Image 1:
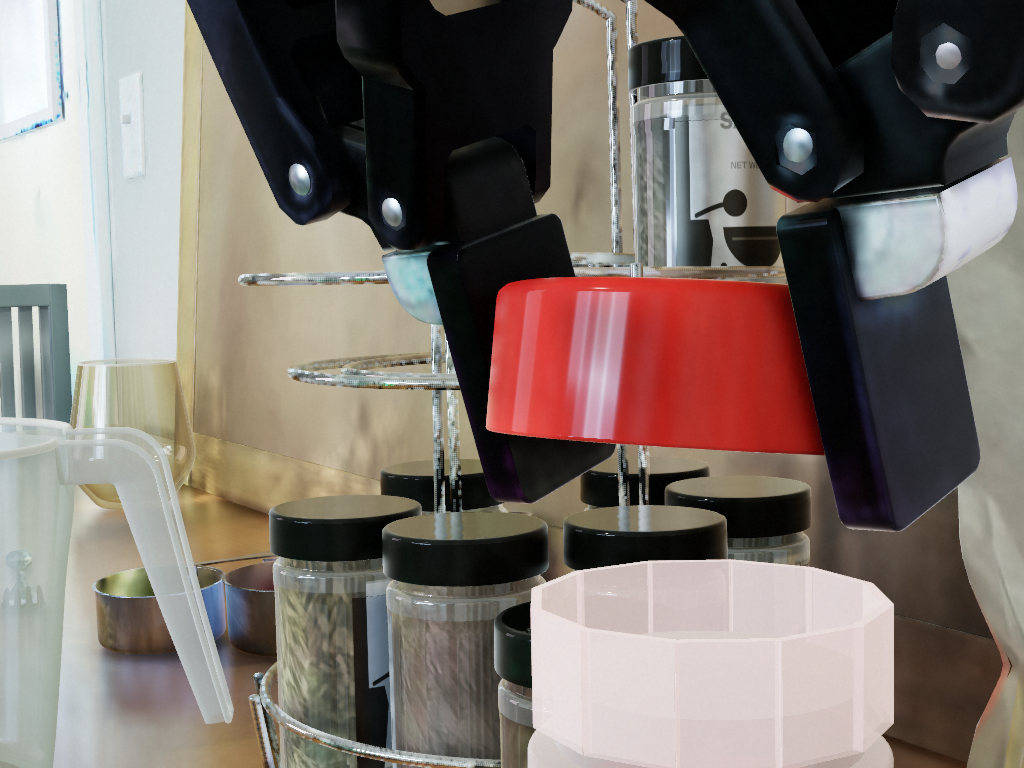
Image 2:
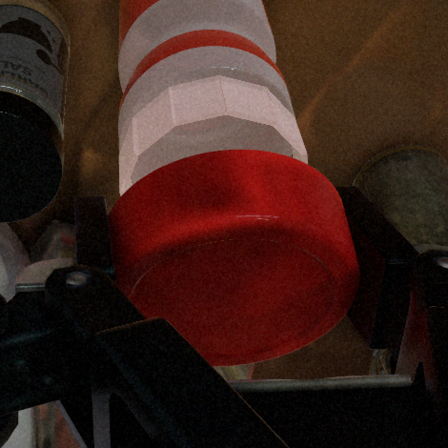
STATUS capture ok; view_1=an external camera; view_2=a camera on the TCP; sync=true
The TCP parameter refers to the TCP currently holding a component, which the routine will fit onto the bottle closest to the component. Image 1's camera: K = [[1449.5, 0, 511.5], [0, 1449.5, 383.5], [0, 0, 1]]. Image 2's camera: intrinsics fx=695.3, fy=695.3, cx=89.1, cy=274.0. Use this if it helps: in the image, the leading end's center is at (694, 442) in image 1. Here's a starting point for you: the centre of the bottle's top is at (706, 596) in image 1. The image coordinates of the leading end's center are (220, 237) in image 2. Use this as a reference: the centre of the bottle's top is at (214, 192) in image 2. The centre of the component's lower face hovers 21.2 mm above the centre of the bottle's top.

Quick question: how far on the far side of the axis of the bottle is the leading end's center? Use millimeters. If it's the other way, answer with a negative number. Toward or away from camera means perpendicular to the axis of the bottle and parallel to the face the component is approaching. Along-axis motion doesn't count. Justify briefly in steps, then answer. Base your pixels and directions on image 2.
Image 2: leading end at (220, 237), bottle at (214, 192)
Image 1: leading end at (694, 442), bottle at (706, 596)
Let g be the gap along the axis, d the offset away from image 2's camera, and s the offset to the right in image 2
s ≈ -0.4 mm
In image 2 it looks 10.4 mm out along the axis: 0.63 g + 0.77 d = 10.4
In image 1 it looks 19.8 mm out along the axis: 0.97 g + 0.21 d + 0.1 s = 19.8
Solving: g = 21.3 mm, d = -3.9 mm
Answer: -3.9
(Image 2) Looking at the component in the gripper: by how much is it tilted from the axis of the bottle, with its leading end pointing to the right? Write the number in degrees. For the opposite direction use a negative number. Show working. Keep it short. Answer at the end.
Leading end at (220, 237)
10 mm back along its center line: (225, 271)
If it were straight, that would be at (225, 267)
The difference has a component of 1.0 px to the left
At about 4.6 px/mm, that's 1.0 / 4.6 = 0.2 mm
Its back end leans asin(0.2 / 10) = 1° that way, so its leading end points to the right
Answer: 1
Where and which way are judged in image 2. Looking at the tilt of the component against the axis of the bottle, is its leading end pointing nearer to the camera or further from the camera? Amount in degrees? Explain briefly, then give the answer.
If it were straight, the component would be seen about 43° from end-on
It's seen about 50° from end-on
Its back end leans 50 - 43 = 7° further from the camera, so its leading end points nearer to the camera
Answer: Nearer, 7 deg
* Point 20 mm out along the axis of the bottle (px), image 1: (705, 447)
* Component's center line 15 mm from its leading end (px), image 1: (701, 327)
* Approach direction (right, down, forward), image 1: [0.02, 1.00, 0.08]
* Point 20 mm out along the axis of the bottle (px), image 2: (223, 245)
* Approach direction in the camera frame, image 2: [0.02, -0.71, 0.70]
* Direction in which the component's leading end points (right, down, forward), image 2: [0.01, -0.79, 0.62]
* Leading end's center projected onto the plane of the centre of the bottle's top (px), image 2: (211, 180)
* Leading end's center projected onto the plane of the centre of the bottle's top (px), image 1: (696, 602)
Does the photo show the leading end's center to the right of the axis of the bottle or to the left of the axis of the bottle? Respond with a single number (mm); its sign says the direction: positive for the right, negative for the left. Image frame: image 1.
-1.3
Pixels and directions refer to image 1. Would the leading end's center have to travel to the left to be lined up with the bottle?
No
